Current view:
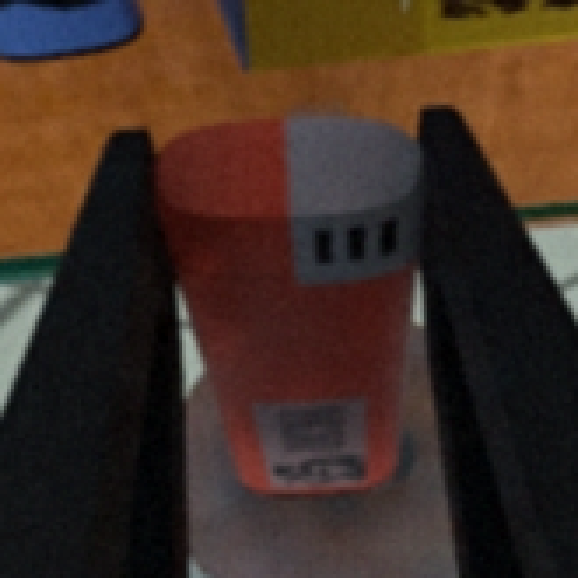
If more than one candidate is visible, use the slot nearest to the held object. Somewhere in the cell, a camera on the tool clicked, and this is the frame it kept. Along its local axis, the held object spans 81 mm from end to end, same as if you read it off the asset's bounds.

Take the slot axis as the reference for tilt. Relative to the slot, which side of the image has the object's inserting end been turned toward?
Left

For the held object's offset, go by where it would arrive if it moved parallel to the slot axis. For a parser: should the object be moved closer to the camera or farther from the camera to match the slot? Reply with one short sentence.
It should be moved farther from the camera.

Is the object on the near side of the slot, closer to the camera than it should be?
Yes

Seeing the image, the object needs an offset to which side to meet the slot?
The right

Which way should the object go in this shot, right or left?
It should go right.

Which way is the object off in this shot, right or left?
It's off to the left.
